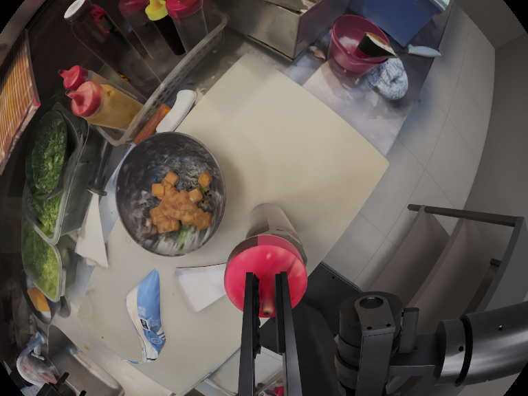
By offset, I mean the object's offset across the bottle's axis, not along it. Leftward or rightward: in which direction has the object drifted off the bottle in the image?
Leftward

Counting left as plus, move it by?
-10 mm
